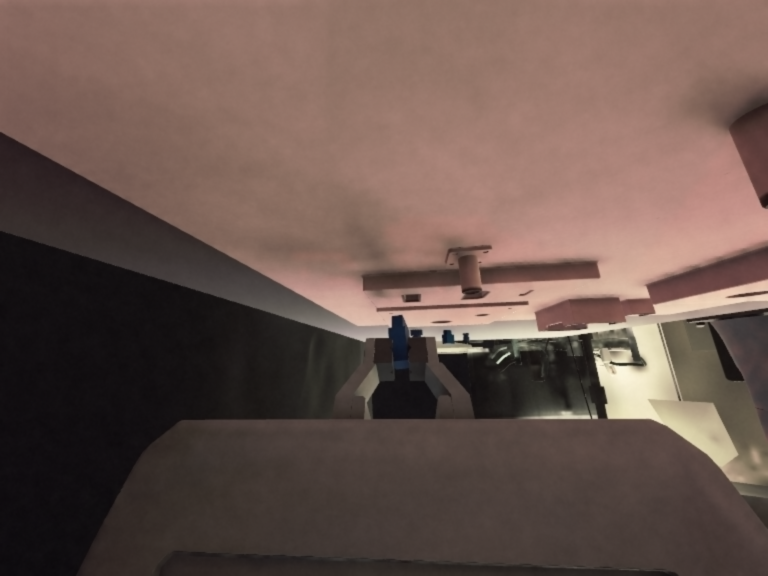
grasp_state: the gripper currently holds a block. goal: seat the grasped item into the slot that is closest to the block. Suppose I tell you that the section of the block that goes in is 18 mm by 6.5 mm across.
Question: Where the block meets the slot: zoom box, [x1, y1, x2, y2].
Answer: [340, 270, 440, 370]
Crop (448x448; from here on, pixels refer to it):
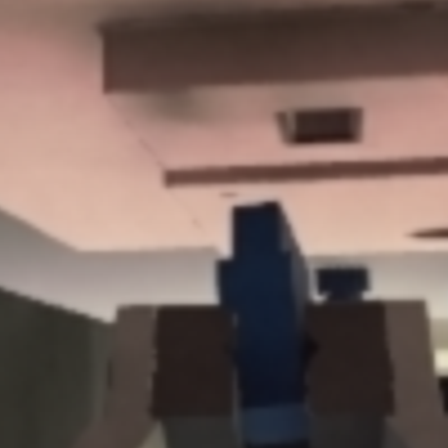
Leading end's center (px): (272, 240)
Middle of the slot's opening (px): (322, 127)
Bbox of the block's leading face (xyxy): [230, 199, 310, 278]
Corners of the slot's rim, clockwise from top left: (286, 112), (354, 109), (353, 141), (293, 144)
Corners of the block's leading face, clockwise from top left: (230, 207), (279, 199), (310, 272), (265, 278)
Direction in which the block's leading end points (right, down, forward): [0.02, -0.75, 0.66]
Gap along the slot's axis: 15 mm
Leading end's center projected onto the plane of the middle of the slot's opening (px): (267, 131)
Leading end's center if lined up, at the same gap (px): (327, 238)
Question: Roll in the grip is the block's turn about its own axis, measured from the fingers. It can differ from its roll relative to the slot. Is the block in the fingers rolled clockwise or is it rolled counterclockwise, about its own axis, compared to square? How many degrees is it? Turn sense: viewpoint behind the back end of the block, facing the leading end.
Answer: Counterclockwise, 12°
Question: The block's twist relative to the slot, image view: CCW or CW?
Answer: CCW
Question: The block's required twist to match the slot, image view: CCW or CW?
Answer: CW
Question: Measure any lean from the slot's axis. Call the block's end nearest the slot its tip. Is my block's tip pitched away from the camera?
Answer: Yes.
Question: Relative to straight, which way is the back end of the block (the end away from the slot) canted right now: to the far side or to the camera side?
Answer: Camera side
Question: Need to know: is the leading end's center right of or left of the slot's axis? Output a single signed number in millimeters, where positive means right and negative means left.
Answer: -7
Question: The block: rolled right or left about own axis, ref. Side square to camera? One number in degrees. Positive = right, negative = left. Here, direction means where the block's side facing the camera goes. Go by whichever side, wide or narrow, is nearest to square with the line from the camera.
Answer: -13
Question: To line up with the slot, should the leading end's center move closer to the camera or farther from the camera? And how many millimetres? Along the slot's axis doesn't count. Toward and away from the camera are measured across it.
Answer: Unclear from this view: somewhere between 2 mm closer and 10 mm farther. A closer look or another angle would help.
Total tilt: 26°
